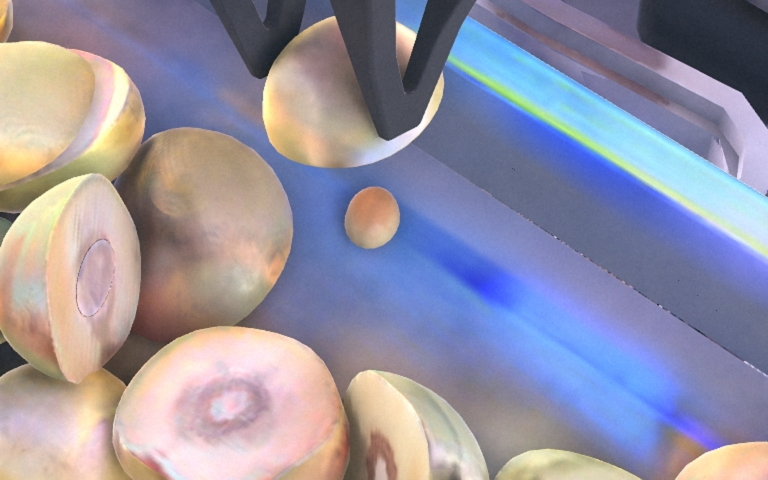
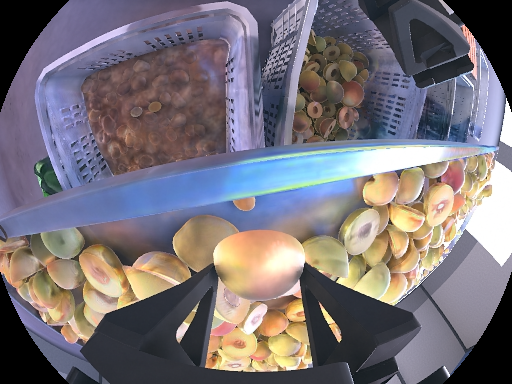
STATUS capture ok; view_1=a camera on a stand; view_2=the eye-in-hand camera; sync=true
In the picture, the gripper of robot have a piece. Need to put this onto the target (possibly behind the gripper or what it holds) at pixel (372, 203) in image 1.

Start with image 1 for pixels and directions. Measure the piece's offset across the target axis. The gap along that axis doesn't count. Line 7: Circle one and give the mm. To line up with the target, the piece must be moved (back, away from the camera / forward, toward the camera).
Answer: Back, away from the camera, 1.8 mm
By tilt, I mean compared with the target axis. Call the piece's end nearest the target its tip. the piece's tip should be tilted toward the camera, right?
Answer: no
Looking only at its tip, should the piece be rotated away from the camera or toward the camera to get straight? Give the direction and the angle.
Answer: Away from the camera, 6°
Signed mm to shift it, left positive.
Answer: -4.8 mm
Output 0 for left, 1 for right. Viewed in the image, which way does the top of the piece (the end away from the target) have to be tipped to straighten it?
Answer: 1
